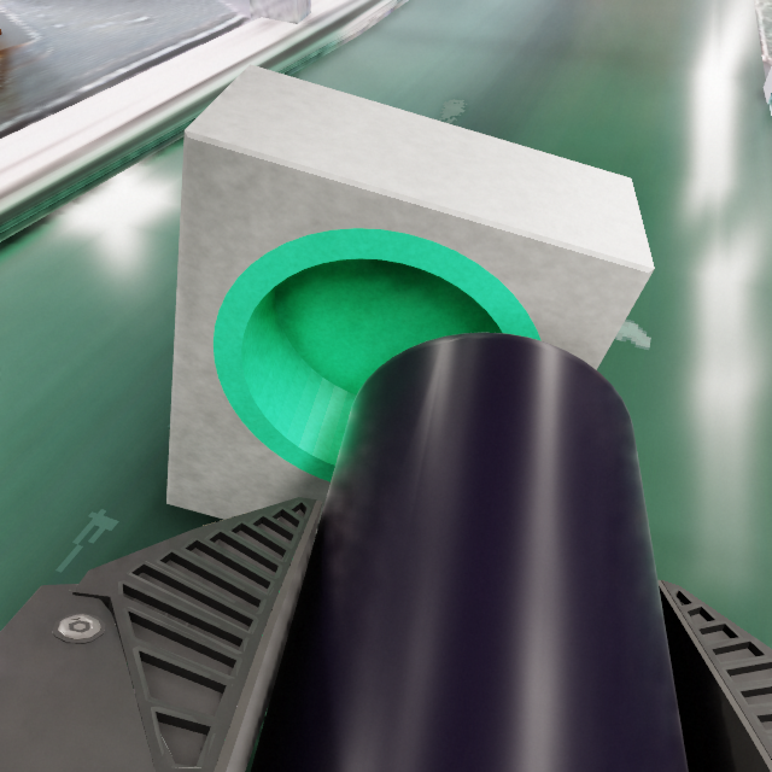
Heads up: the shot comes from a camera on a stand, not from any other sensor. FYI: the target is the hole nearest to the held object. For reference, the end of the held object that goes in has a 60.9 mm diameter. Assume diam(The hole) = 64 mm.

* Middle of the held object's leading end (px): [486, 444]
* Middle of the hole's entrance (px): [376, 380]
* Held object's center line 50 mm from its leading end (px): [473, 657]
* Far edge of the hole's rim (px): [367, 474]
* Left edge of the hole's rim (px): [241, 359]
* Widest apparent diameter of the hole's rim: 279 px
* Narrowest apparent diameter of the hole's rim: 212 px
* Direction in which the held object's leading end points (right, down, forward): [0.15, -0.65, 0.75]
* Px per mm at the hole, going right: 4.3
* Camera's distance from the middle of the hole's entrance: 16.6 cm
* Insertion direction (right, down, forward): [0.15, -0.64, 0.76]
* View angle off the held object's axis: 45 degrees
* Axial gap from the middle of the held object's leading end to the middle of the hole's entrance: 1.27 cm
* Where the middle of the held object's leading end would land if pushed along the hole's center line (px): [489, 405]
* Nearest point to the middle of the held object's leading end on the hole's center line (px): [366, 417]
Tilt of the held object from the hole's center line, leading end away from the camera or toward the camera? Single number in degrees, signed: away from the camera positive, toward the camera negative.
-1
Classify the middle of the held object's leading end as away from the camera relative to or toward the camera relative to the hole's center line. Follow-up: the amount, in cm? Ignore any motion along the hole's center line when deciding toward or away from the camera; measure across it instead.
Away, 0.21 cm
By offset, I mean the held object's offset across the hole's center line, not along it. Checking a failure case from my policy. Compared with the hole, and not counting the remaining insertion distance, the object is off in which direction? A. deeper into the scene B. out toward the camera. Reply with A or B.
A
